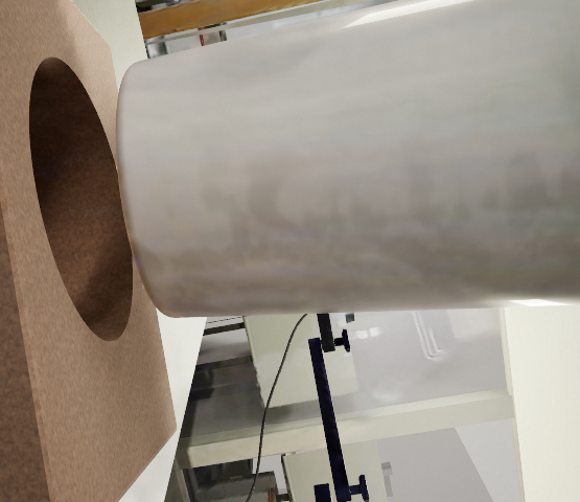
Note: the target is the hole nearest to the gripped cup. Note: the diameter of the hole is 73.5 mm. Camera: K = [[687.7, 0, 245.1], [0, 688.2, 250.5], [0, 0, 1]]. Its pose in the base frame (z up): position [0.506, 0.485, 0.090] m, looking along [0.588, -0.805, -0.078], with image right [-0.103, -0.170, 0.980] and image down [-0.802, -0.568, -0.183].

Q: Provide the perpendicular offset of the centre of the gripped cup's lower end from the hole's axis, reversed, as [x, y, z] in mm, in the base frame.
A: [0.3, 1.1, 0.0]

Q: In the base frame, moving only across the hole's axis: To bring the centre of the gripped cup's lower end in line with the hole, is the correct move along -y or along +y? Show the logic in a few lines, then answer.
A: Move down in the image ≈ -1.0 mm, along [-0.74, -0.68, 0.00]
Move farther from the camera ≈ -0.6 mm, along [0.68, -0.74, 0.00]
y: -1.0 × -0.68 + -0.6 × -0.74 = 1.1 mm
=> +y

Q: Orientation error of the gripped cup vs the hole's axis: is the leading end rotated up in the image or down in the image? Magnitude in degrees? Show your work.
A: Leading end at (152, 192)
50 mm back along its center line: (345, 167)
If it were straight, that would be at (343, 155)
The difference has a component of 12.8 px down in the image
At about 3.99 px/mm, that's 12.8 / 3.99 = 3.2 mm
Its tail end leans asin(3.2 / 50) = 4° that way, so its leading end points up in the image
=> 4° up

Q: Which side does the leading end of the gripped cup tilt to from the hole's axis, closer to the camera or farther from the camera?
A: farther

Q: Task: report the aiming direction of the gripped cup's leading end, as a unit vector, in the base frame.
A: [0.07, 0.02, -1.00]

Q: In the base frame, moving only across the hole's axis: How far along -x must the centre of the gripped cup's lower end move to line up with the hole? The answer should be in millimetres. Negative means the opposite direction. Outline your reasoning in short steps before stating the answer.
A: Move down in the image ≈ -1.0 mm, along [-0.74, -0.68, 0.00]
Move farther from the camera ≈ -0.6 mm, along [0.68, -0.74, 0.00]
x: -1.0 × -0.74 + -0.6 × 0.68 = 0.3 mm
=> -0.3

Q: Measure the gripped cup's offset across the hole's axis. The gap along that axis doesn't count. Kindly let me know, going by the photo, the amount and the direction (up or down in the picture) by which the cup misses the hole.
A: Down, 1.0 mm

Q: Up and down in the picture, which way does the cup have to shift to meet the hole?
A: Up

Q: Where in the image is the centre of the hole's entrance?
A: (90, 201)

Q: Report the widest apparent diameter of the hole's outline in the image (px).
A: 290

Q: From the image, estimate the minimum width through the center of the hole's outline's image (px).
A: 84

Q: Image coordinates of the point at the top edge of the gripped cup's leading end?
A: (133, 65)

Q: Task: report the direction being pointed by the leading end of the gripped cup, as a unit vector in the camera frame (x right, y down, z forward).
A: [-0.99, 0.12, 0.11]

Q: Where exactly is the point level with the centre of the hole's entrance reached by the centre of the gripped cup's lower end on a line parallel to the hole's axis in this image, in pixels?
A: (91, 204)
